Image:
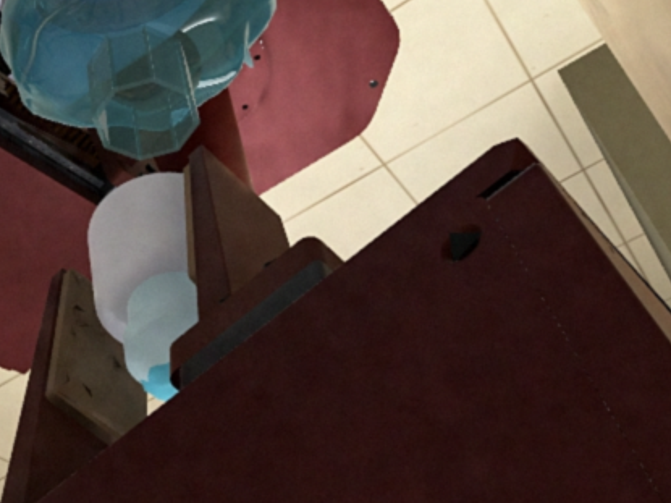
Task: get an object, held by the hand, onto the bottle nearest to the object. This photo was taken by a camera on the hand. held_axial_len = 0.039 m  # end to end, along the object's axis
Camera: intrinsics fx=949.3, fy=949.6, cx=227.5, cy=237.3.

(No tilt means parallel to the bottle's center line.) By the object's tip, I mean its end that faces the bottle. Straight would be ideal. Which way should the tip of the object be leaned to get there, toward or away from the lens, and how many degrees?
Toward the lens, 9°
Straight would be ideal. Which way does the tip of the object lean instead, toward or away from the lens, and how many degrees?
Away from the lens, 9°
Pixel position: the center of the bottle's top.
[146, 120]
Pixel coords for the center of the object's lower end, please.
[162, 233]
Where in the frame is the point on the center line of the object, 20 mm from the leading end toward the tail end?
[174, 296]
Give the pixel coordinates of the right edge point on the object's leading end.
[234, 221]
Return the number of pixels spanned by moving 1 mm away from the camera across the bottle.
3.2
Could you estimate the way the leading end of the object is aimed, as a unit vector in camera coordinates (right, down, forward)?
[-0.17, -0.62, 0.77]
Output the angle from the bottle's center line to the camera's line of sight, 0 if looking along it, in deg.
41
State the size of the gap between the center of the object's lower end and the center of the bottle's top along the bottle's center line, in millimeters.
37
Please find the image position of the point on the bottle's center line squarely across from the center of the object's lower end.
[164, 234]
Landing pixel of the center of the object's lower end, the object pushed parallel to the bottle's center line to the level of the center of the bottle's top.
[144, 119]
